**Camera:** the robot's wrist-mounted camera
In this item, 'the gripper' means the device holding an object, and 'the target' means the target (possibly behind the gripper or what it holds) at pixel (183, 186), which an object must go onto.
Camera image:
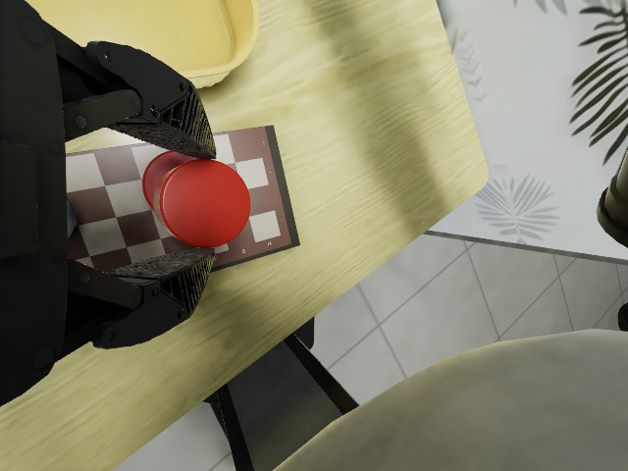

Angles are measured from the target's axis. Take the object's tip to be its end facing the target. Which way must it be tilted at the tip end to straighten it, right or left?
right

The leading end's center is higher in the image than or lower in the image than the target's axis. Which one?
lower

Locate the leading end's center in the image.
x=195, y=203

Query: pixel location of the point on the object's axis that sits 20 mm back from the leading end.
x=202, y=203

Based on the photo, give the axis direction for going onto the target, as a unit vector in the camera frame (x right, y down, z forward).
[-0.42, -0.12, 0.90]

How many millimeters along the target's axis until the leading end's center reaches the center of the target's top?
Hard to tell from nearly end-on: probably 14 to 41 mm. A side view would settle it.

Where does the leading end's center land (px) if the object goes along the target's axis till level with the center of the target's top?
x=193, y=202

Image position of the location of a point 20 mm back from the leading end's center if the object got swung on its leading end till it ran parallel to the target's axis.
x=198, y=204
